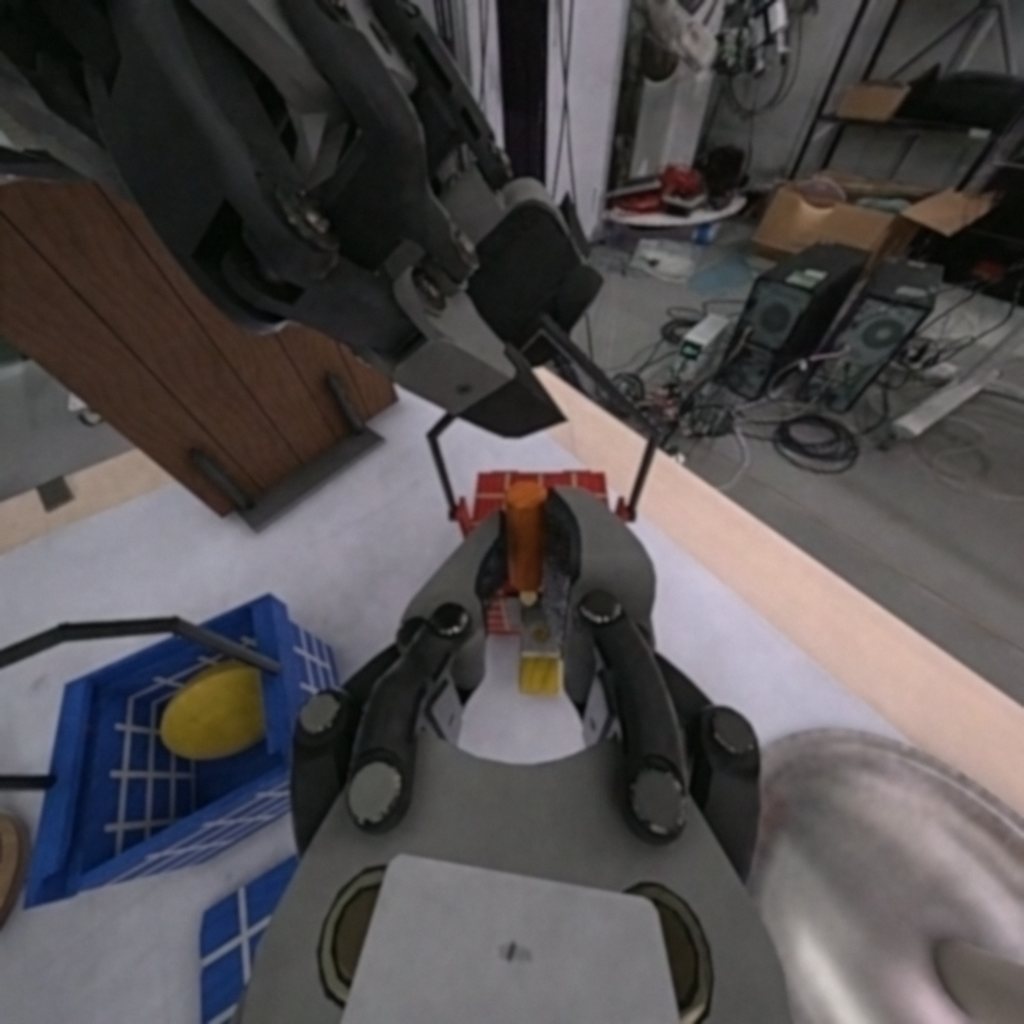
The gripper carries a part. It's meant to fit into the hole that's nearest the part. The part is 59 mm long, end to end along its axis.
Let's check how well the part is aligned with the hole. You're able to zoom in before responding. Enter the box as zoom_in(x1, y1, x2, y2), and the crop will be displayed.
zoom_in(470, 540, 580, 650)
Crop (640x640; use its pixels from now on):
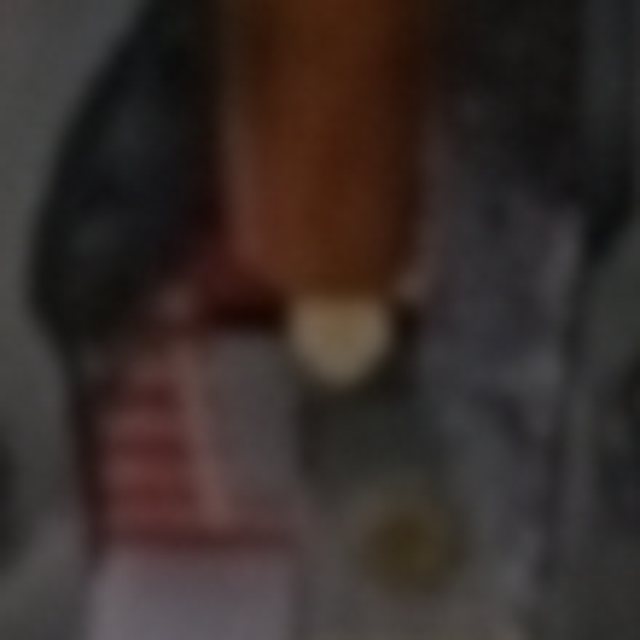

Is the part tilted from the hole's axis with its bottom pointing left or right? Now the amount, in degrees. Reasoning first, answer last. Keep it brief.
Bottom at (340, 359)
30 mm back along its center line: (332, 83)
If it were straight, that would be at (329, 165)
The difference has a component of 4.4 px right
At about 16.27 px/mm, that's 4.4 / 16.27 = 0.3 mm
Its top leans asin(0.3 / 30) = 1° that way, so its bottom points left
Final answer: Left, 1°

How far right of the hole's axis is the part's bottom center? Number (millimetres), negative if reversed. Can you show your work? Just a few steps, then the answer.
Bottom at (340, 359), hole at (407, 536)
Gap along the axis ≈ 19.6 mm
Pushed straight in, it lands at (345, 457)
Its miss has a component of 59.6 px left
Scale that way ≈ 12.83 px/mm
Offset = 59.6 / 12.83 = 4.6 mm
Final answer: -4.6

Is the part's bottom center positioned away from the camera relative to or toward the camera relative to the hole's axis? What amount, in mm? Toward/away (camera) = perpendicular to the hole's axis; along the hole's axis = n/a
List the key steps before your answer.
Bottom at (340, 359), hole at (407, 536)
Gap along the axis ≈ 19.6 mm
Pushed straight in, it lands at (345, 457)
Its miss has a component of 79.3 px away from the camera
Scale that way ≈ 12.65 px/mm
Offset = 79.3 / 12.65 = 6.3 mm
Final answer: Away, 6.3 mm

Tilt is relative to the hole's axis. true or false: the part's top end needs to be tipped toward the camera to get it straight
true

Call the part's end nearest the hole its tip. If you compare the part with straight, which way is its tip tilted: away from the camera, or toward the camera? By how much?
Toward the camera, 11 degrees
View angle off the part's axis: 34°
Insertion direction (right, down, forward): [0.06, 0.59, 0.81]
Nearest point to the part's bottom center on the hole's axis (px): (408, 444)
